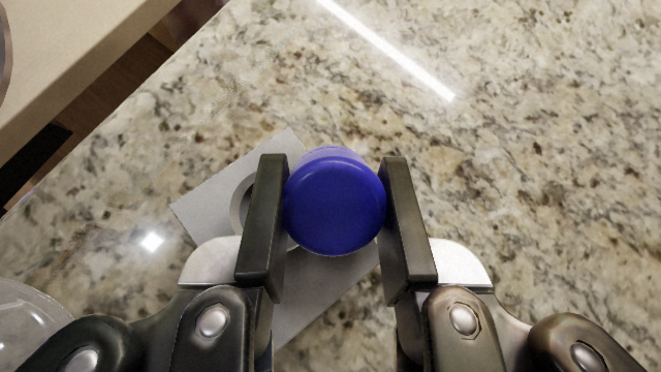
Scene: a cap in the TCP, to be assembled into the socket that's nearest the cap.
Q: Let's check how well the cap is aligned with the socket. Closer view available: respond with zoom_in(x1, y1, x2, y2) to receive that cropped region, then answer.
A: zoom_in(180, 40, 500, 360)
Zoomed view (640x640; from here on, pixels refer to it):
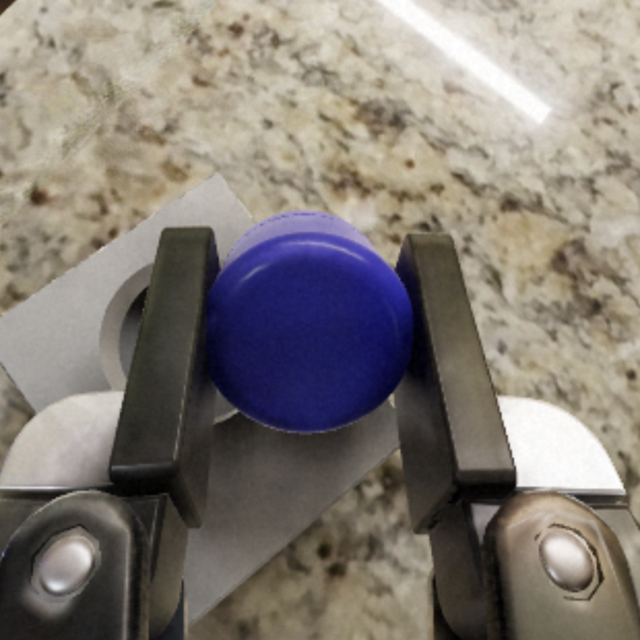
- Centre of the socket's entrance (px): (189, 339)
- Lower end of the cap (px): (302, 294)
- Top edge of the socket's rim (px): (192, 254)
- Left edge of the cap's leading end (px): (218, 291)
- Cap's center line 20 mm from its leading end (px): (308, 341)
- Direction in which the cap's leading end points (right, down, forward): [-0.04, -0.32, 0.95]
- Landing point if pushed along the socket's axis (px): (298, 300)

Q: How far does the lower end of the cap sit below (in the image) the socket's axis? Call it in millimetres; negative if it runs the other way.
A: -7.6

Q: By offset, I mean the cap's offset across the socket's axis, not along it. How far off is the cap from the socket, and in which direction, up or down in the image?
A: 7.6 mm up

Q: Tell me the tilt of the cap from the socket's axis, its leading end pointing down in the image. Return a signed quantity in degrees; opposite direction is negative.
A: -28

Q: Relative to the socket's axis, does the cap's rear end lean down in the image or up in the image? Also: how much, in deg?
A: Down, 28°

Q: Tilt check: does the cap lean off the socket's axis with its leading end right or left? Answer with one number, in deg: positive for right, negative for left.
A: +3
